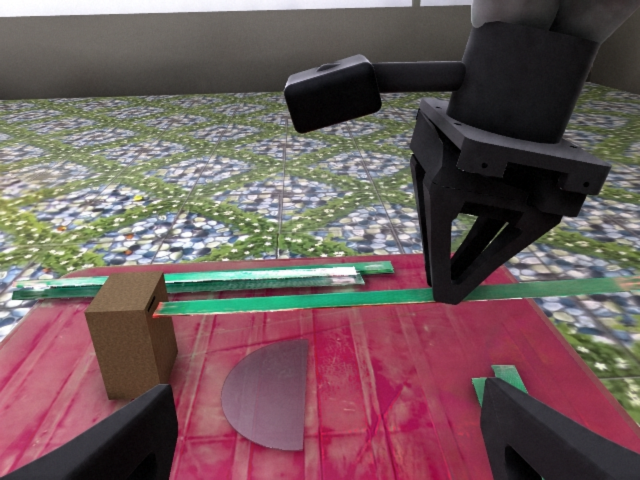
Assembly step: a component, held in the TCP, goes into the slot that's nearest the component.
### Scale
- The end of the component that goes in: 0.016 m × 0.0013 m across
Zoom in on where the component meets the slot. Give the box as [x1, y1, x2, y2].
[130, 250, 230, 350]
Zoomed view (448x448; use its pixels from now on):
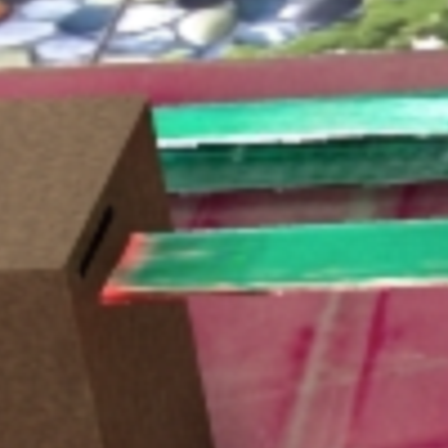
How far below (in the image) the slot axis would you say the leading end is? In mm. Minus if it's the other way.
3.9
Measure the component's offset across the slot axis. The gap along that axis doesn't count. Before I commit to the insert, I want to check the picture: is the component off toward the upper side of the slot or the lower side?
It's off toward the lower side in the picture.
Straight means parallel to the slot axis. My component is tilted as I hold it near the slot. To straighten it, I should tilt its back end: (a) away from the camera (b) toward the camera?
a
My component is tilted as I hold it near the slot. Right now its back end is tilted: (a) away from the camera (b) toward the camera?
b
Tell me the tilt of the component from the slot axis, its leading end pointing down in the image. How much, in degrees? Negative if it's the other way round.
1
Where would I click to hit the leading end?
x=116, y=267
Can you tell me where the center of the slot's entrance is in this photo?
x=96, y=240
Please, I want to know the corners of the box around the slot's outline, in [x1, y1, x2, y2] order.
[78, 204, 113, 277]
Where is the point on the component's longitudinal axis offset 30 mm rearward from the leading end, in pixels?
x=334, y=255
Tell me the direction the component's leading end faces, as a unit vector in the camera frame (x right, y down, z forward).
[-1.00, 0.06, 0.03]
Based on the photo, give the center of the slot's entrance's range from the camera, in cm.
31.6 cm
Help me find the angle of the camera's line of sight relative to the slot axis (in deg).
73°
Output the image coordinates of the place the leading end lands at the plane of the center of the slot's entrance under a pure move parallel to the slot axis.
x=97, y=268
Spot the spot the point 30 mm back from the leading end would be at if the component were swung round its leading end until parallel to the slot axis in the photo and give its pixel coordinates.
x=338, y=257
